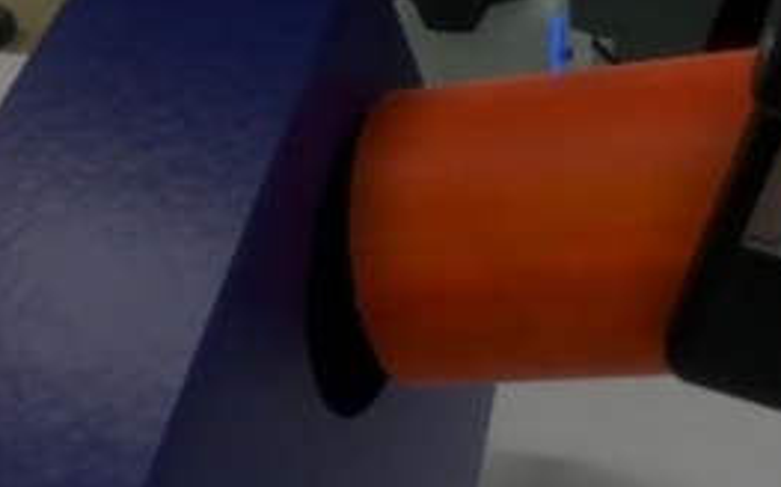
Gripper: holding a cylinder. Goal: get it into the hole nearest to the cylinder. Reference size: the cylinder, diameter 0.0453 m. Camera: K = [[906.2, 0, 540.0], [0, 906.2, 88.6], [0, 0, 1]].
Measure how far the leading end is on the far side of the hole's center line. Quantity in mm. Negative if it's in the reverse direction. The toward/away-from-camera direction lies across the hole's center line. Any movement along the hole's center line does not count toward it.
3.2
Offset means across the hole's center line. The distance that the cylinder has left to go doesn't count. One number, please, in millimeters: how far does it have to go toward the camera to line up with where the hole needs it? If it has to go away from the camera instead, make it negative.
+3.2 mm
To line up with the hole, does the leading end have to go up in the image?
no
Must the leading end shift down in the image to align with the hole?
yes
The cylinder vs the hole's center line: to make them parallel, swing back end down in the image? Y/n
yes
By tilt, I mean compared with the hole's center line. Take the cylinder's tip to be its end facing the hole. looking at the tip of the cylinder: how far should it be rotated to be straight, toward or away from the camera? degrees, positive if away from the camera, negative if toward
-2.3°
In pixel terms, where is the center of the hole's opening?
(374, 257)
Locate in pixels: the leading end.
(408, 235)
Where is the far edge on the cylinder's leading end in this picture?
(454, 239)
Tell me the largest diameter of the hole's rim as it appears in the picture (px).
314 px
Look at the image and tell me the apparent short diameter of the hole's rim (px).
111 px
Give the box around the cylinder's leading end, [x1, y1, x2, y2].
[347, 91, 454, 387]
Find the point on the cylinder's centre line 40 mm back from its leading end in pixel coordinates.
(664, 214)
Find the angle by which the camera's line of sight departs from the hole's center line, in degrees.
69.2 degrees
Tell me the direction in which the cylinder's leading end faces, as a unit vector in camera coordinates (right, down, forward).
[-0.97, 0.11, 0.20]
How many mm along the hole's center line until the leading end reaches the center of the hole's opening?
4.0 mm
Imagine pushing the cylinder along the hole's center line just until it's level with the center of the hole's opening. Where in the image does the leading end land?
(384, 233)
